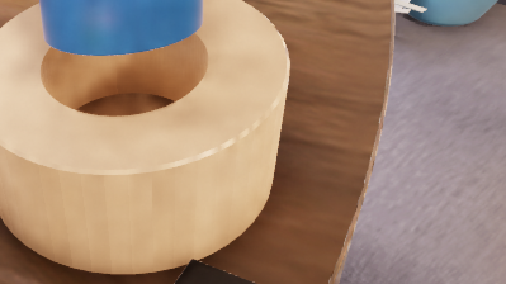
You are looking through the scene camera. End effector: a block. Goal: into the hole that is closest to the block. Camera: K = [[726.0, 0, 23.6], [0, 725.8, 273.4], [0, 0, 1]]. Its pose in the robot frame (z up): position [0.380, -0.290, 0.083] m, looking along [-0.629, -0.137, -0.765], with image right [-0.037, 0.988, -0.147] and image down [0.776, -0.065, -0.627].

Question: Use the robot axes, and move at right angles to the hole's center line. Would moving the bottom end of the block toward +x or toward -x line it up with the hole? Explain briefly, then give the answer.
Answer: Move to the right ≈ -0.2 mm, along [0.02, 1.00, 0.00]
Move away from the viewer ≈ -1.7 mm, along [-1.00, 0.02, 0.00]
x: -0.2 × 0.02 + -1.7 × -1.0 = 1.7 mm
=> +x
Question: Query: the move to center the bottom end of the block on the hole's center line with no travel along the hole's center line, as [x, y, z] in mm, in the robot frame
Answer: [1.7, -0.2, 0.0]
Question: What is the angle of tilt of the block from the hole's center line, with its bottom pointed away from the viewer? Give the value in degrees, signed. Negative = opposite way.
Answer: -15
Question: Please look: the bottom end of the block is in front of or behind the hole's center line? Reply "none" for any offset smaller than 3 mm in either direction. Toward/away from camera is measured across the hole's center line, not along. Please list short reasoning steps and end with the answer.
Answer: Bottom at [122, 27], hole at [122, 62]
Gap along the axis ≈ 6.4 mm
Pushed straight in, it lands at [123, 57]
Its miss has a component of 5.2 px away from the viewer
Scale that way ≈ 3.07 px/mm
Offset = 5.2 / 3.07 = 1.7 mm
=> none
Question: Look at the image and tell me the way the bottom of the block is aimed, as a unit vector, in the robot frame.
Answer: [0.26, 0.00, -0.97]
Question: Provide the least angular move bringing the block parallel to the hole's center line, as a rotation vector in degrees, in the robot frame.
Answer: [0, 15, 0]
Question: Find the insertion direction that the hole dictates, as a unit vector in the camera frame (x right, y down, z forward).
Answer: [0.15, 0.63, 0.77]
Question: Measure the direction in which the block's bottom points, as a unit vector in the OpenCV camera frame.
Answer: [0.13, 0.81, 0.58]
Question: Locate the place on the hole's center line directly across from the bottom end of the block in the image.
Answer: [121, 33]
